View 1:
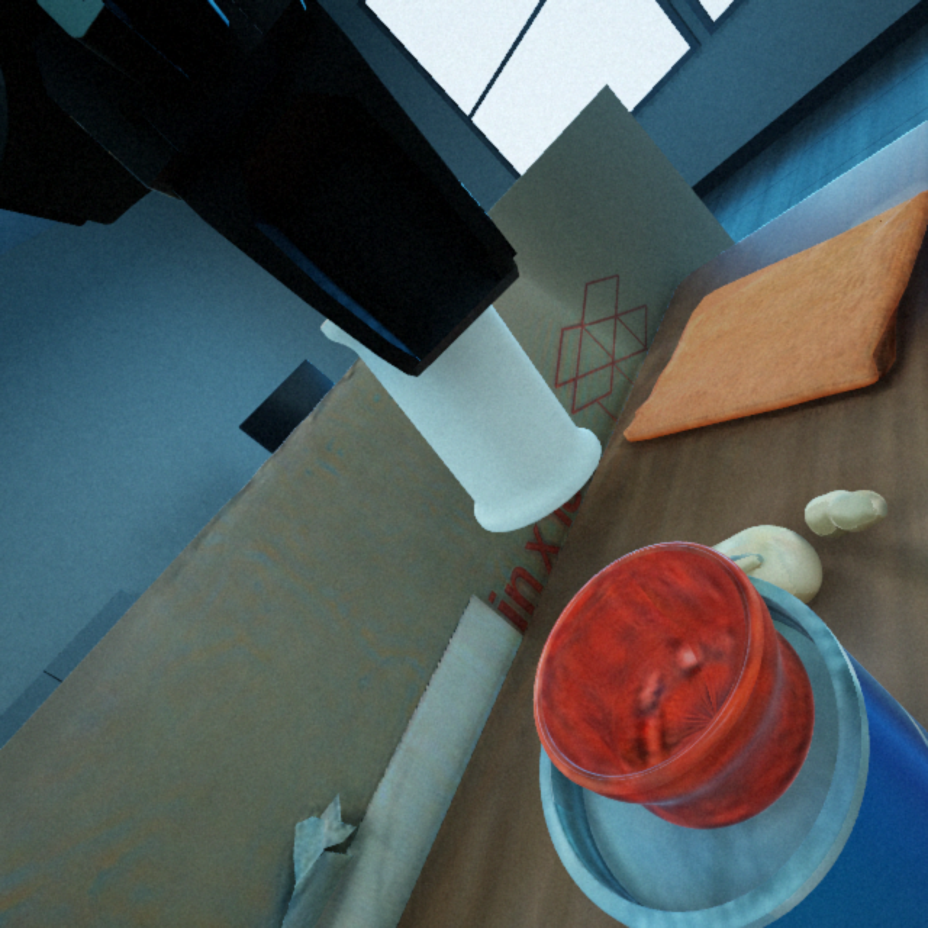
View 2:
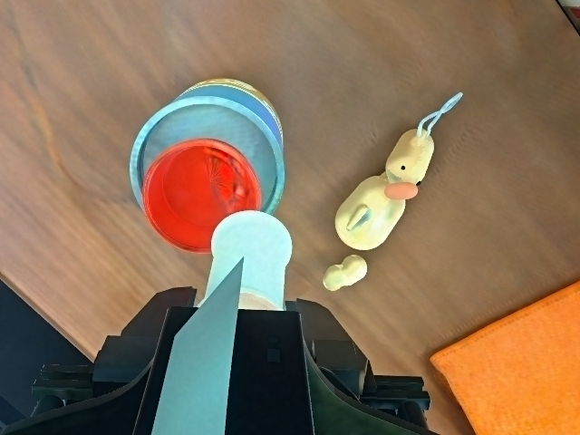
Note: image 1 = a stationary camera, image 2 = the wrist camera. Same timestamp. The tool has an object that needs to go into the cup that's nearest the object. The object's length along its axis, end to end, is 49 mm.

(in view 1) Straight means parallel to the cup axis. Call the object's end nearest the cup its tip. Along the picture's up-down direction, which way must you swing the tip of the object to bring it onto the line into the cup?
Upward

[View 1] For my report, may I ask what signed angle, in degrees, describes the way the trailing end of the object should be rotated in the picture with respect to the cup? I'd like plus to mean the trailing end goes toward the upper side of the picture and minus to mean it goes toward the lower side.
-10°

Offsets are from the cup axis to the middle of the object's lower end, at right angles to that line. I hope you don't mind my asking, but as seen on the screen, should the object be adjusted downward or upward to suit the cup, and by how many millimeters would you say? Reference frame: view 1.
Downward, 12.5 mm

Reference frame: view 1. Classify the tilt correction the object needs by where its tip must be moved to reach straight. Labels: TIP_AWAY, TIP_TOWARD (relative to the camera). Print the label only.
TIP_TOWARD

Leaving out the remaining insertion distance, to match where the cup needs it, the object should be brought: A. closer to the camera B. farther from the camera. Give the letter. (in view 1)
A
